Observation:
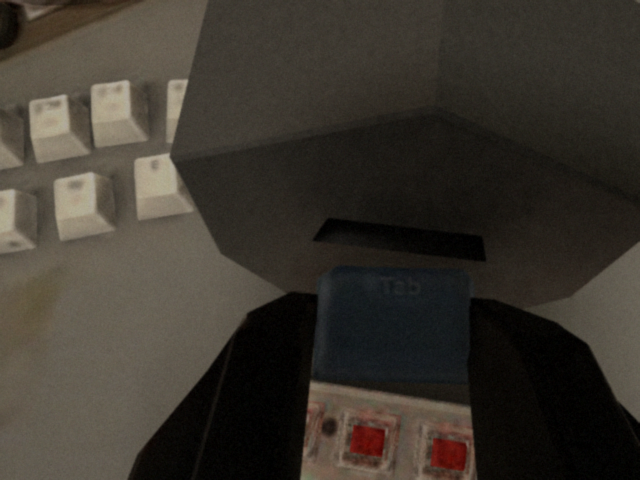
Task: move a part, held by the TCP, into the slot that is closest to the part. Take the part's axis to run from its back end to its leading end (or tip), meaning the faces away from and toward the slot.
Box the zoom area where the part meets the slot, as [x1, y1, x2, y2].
[290, 120, 570, 400]
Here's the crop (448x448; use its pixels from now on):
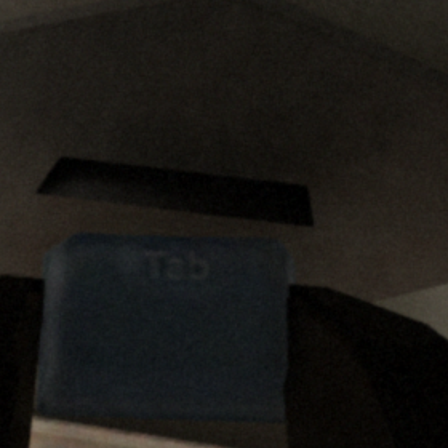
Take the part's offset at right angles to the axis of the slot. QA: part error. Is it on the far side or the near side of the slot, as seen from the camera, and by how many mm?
Far side, 6 mm
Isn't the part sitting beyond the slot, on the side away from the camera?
Yes
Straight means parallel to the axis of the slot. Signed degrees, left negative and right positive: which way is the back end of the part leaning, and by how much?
+6°
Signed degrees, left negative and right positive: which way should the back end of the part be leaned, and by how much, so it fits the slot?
-6°
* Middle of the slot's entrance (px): (177, 191)
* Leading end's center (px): (171, 241)
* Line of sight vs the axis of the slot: 69°
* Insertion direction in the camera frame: [0.14, -0.93, 0.34]
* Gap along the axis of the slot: 3 mm
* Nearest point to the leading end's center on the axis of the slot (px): (174, 221)
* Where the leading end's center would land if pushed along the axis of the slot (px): (174, 213)
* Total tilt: 6°
